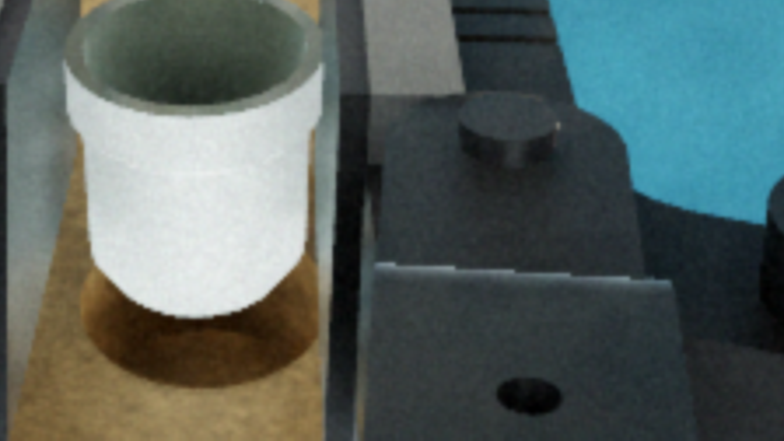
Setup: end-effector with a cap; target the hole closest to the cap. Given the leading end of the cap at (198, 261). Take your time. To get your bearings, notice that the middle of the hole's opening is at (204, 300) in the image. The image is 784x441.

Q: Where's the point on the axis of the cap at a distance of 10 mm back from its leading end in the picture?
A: (197, 135)
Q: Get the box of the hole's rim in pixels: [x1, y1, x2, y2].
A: [79, 218, 329, 389]
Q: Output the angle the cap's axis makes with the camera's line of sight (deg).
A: 54
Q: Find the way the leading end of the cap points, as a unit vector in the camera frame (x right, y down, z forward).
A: [-0.03, 0.90, 0.42]
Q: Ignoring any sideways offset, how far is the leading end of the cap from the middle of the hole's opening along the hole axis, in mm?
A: 1 mm
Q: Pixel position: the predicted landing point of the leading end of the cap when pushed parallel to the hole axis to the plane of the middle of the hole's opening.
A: (198, 277)
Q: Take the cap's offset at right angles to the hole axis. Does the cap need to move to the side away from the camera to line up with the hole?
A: No
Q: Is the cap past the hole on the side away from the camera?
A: Yes
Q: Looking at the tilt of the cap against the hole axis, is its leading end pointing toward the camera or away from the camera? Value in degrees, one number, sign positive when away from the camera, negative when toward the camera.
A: -4
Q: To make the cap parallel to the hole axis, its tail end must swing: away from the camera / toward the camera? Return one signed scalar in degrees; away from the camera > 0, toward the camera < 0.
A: -4
